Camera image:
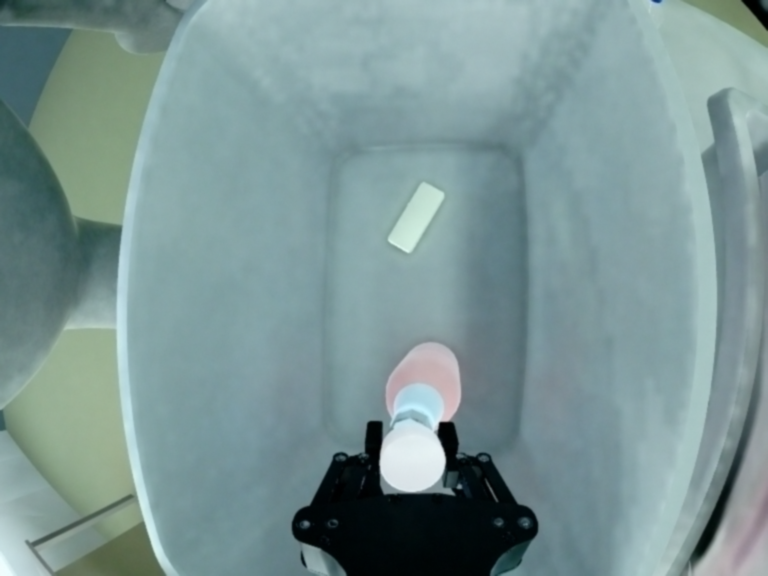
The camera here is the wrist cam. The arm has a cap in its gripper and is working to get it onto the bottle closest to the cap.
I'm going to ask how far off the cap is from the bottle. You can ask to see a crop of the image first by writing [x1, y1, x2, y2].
[360, 390, 470, 500]
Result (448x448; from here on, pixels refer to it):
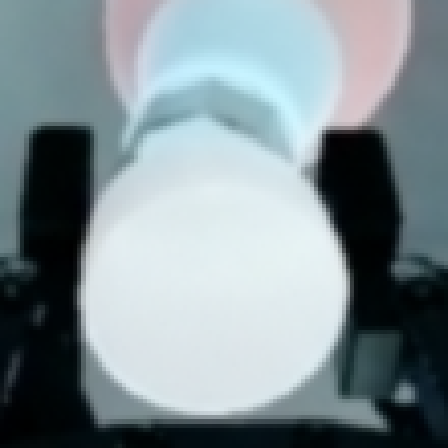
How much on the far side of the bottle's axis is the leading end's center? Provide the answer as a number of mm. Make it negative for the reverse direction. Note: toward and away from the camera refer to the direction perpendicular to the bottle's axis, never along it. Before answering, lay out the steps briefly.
Leading end at (208, 251), bottle at (198, 189)
Gap along the axis ≈ 22.2 mm
Pushed straight on, it lands at (227, 186)
Its miss has a component of 11.8 px to the near side
Scale that way ≈ 6.63 px/mm
Offset = 11.8 / 6.63 = 1.8 mm
Answer: -1.8
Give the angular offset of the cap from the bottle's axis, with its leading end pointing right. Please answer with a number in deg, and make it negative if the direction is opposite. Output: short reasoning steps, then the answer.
Leading end at (208, 251)
10 mm back along its center line: (212, 282)
If it were straight, that would be at (197, 286)
The difference has a component of 12.9 px right
At about 8.72 px/mm, that's 12.9 / 8.72 = 1.5 mm
Its back end leans asin(1.5 / 10) = 9° that way, so its leading end points left
Answer: -9
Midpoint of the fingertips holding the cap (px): (205, 195)
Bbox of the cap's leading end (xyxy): [83, 137, 331, 360]
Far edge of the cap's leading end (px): (174, 357)
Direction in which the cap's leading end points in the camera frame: [0.02, 0.11, 0.99]
